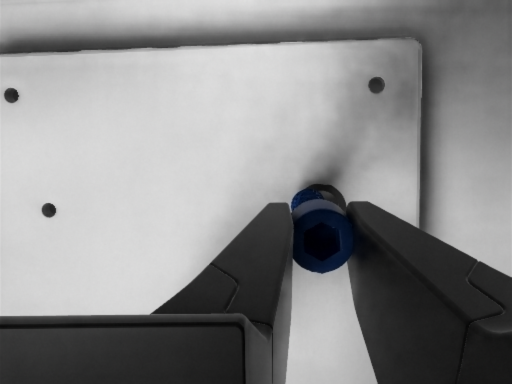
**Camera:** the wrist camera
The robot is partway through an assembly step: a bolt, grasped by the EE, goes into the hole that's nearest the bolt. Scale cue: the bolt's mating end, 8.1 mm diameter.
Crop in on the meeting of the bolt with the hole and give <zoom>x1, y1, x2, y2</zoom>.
<zoom>240, 120, 360, 240</zoom>
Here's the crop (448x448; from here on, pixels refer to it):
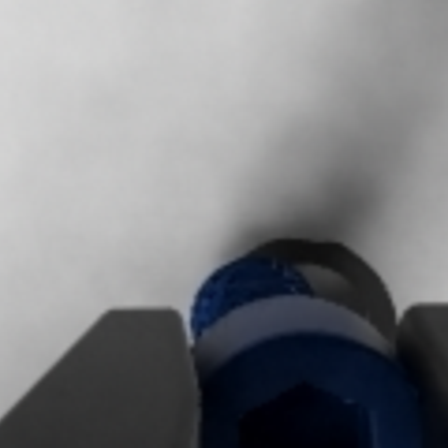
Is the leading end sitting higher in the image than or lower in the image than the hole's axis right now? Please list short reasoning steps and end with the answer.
Leading end at (254,317), hole at (302,331)
Gap along the axis ≈ 3.4 mm
Pushed straight in, it lands at (255,309)
Its miss has a component of 21.1 px up in the image
Scale that way ≈ 15.19 px/mm
Offset = 21.1 / 15.19 = 1.4 mm
Answer: Higher
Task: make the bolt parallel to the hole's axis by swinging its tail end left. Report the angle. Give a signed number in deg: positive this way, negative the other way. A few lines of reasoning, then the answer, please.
Leading end at (254,317)
20 mm back along its center line: (288,408)
If it were straight, that would be at (248,373)
The difference has a component of 40.2 px right
At about 18.65 px/mm, that's 40.2 / 18.65 = 2.2 mm
Its tail end leans asin(2.2 / 20) = 6° that way, so its leading end points left
Answer: 6
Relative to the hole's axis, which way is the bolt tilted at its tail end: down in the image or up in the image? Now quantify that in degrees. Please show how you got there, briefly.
Leading end at (254,317)
20 mm back along its center line: (288,408)
If it were straight, that would be at (248,373)
The difference has a component of 34.5 px down in the image
At about 18.26 px/mm, that's 34.5 / 18.26 = 1.9 mm
Its tail end leans asin(1.9 / 20) = 5° that way, so its leading end points up in the image
Answer: 5 deg down
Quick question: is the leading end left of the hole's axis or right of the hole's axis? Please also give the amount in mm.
3.1 mm left
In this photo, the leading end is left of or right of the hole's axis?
Left
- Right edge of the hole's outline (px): (371,332)
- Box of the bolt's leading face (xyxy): [188, 253, 319, 380]
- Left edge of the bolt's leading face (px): (188,317)
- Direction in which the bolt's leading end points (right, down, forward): [0.00, -0.22, 0.97]
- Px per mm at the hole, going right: 15.5
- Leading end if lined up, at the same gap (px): (302,339)
